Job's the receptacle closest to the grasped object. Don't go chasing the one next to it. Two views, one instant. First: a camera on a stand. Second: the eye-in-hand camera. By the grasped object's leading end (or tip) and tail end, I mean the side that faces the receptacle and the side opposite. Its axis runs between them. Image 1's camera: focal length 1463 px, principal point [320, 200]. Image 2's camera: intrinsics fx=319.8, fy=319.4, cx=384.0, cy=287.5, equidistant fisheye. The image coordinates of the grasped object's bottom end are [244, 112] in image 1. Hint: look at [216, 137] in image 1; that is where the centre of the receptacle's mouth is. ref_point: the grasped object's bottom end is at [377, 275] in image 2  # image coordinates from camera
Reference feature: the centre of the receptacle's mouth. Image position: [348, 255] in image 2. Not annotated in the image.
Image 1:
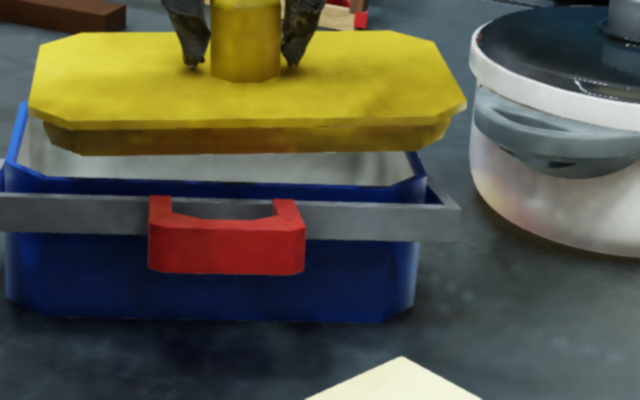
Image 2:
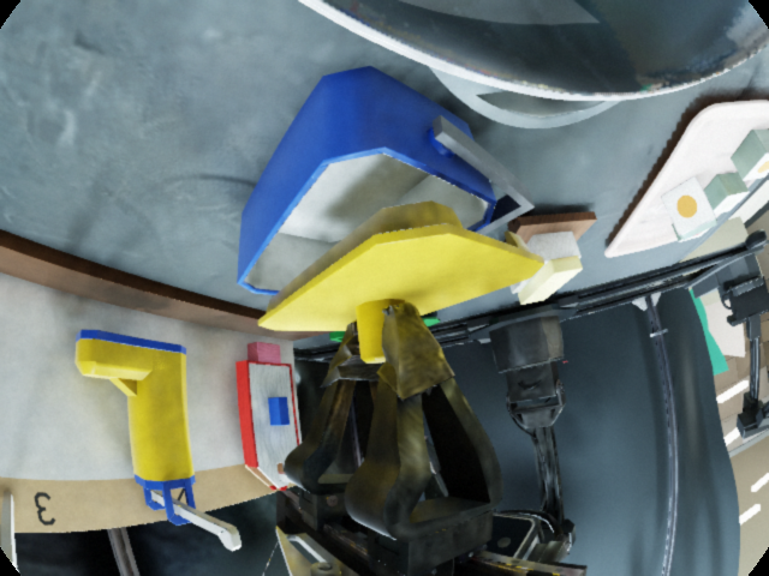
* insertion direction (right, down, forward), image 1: [-0.07, 0.92, 0.38]
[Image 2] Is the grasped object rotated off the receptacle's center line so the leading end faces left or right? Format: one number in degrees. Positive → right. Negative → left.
0
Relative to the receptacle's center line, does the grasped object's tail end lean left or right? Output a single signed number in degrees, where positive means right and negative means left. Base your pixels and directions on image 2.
0
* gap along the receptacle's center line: 11.4 mm
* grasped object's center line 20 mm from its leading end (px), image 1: [245, 48]
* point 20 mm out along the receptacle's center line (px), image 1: [219, 74]
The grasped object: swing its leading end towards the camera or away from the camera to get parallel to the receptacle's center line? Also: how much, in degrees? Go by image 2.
3 deg away
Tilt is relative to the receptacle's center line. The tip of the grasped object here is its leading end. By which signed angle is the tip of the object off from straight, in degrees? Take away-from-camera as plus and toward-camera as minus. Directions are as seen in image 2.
-3°
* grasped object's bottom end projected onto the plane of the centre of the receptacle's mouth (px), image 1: [242, 148]
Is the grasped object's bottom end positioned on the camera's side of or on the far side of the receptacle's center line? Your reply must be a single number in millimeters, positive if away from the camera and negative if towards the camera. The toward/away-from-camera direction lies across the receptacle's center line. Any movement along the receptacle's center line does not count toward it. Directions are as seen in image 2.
-0.9
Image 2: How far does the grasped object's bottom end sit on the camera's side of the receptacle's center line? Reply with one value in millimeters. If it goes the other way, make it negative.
0.9
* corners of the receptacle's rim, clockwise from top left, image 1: [30, 93], [388, 105], [424, 187], [9, 174]
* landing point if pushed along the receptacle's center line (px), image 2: [374, 251]
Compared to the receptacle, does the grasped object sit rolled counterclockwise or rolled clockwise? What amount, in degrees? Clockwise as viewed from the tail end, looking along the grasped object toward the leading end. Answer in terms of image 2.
1 deg counterclockwise
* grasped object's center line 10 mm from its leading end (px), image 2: [380, 298]
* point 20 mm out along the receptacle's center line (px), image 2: [352, 298]
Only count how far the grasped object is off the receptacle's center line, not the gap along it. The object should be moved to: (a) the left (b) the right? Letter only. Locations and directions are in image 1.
a
